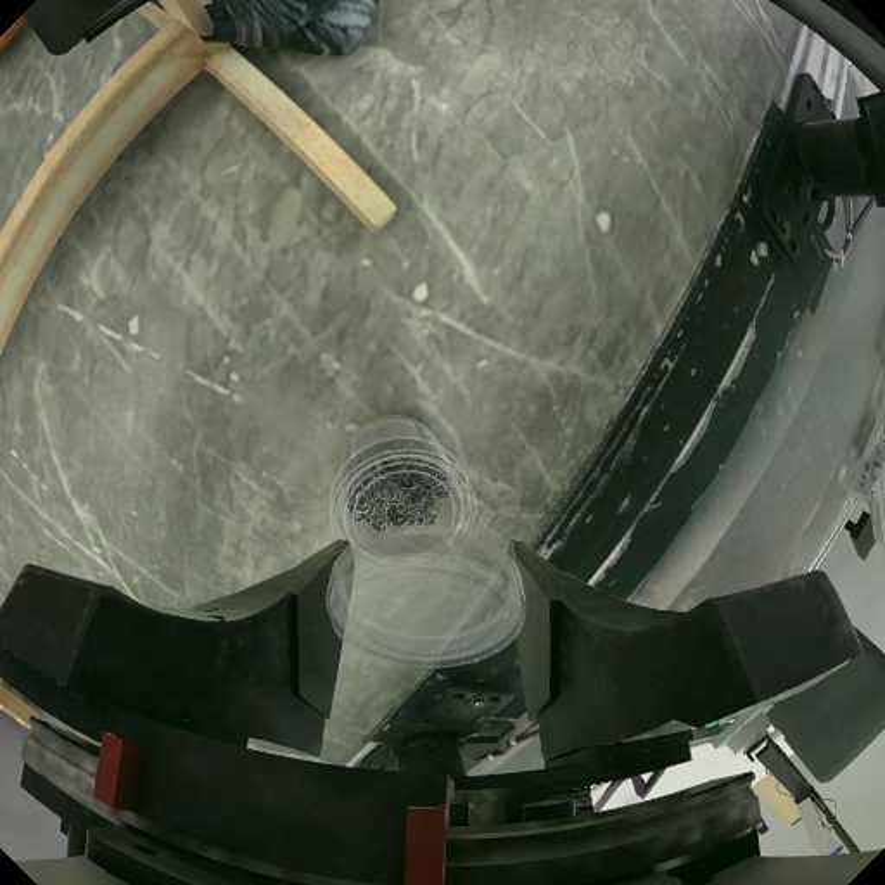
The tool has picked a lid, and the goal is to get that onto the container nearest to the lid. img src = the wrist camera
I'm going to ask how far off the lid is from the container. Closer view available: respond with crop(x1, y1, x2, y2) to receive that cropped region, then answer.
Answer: crop(290, 360, 650, 720)
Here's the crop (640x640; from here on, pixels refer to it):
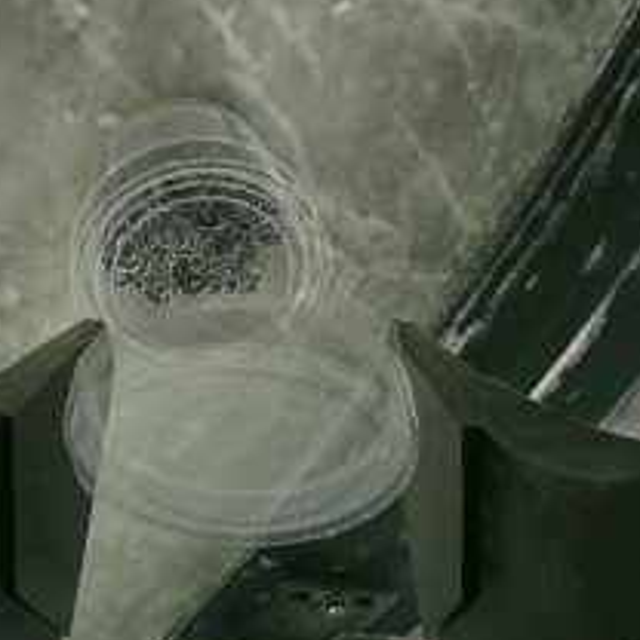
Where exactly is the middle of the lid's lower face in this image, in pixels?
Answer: [241, 411]
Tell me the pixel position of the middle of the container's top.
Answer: [203, 281]
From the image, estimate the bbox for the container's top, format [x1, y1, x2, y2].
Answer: [95, 183, 309, 366]
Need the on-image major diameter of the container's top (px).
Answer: 217
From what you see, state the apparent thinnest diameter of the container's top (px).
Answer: 182
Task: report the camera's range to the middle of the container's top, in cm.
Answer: 16.5 cm
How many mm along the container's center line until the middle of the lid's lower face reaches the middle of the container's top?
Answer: 44 mm
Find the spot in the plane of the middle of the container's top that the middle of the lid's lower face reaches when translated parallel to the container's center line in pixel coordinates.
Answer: [206, 281]
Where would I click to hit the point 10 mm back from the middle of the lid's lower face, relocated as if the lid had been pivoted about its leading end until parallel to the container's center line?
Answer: [253, 450]
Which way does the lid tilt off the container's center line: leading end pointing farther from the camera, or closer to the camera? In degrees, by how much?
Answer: 7.8° closer
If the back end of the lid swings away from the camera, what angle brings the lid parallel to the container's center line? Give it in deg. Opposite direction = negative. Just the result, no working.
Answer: -7.8
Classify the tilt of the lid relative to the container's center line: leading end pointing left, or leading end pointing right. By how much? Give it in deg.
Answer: 13.9° right
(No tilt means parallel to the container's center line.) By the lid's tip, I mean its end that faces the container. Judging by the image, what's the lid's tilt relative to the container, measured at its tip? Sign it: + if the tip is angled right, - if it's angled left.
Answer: 13.9°
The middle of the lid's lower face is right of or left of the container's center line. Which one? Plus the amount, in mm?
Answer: 1 mm right
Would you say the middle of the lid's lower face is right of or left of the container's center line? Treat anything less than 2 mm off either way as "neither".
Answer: neither
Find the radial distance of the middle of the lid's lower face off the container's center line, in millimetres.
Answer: 1
